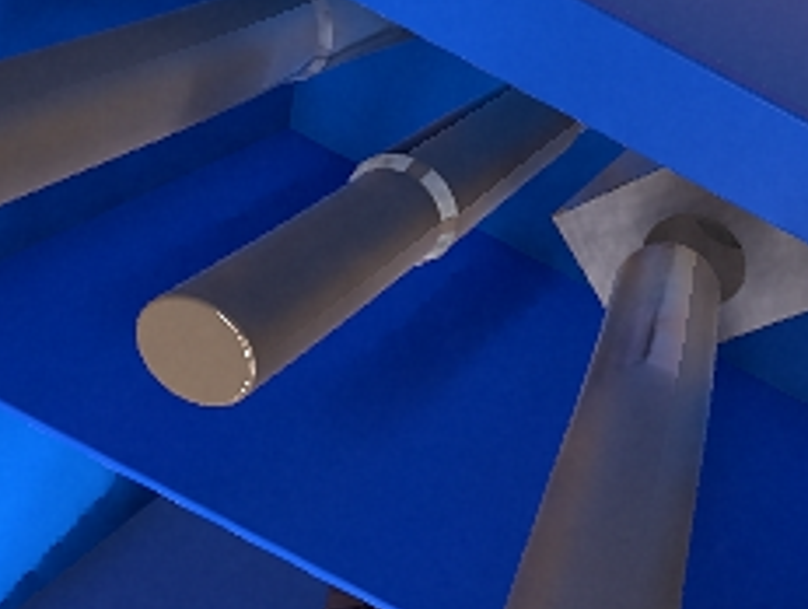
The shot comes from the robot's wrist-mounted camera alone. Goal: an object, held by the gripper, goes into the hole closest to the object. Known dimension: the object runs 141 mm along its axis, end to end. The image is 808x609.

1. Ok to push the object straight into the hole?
No. Tilt the object's tail end 13.1° left, pivoting on its leading end. Move the object 1 mm right. Then slide it straight in.
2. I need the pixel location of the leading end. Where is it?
(667, 285)
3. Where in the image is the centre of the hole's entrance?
(693, 261)
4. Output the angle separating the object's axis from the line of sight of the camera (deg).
25.3°
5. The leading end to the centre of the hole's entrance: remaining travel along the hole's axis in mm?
12 mm
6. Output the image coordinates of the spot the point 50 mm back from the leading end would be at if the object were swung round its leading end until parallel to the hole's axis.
(554, 432)
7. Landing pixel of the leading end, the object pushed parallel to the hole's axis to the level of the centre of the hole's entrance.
(687, 259)
